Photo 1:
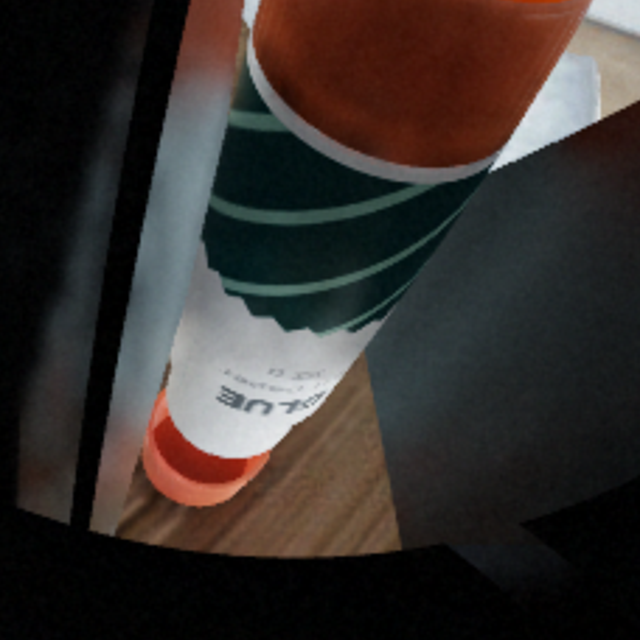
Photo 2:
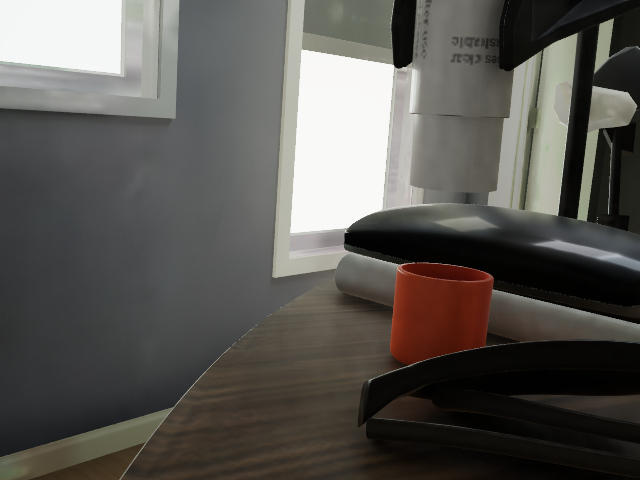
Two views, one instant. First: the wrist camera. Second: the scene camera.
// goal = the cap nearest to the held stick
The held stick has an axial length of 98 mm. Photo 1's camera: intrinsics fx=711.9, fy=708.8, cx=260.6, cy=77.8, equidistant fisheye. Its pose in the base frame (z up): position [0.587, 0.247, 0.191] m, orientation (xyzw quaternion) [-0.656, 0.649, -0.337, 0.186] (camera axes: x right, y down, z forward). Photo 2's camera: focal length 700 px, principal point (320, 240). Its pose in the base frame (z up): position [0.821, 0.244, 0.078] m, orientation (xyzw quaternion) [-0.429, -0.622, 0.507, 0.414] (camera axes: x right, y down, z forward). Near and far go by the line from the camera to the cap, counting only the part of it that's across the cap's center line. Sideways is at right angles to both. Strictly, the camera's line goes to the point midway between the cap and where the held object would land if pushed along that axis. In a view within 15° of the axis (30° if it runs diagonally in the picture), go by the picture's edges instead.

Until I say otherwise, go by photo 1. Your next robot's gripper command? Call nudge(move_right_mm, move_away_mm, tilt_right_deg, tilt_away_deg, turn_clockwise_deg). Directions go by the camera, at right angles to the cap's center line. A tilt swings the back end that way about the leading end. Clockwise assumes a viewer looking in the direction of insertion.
nudge(-0.4, 0.0, 1, -4, 0)
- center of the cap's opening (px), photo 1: (211, 429)
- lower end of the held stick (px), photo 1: (231, 397)
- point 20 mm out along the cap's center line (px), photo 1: (226, 402)
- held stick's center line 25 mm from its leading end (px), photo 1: (261, 337)
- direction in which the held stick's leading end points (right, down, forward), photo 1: [-0.21, 0.73, 0.65]
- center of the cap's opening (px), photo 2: (445, 271)
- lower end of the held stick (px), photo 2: (452, 186)
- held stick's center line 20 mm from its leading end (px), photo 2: (458, 112)
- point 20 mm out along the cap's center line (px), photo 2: (452, 200)
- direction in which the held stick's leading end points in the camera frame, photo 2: [-0.04, 0.98, 0.20]
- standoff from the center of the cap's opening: 23.6 mm
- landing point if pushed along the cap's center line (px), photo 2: (443, 271)
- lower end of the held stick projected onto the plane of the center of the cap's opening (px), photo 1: (212, 430)
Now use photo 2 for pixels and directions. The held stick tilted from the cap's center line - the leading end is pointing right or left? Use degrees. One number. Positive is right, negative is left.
1.4
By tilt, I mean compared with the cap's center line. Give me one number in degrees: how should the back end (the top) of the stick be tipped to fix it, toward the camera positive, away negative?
-3.5°
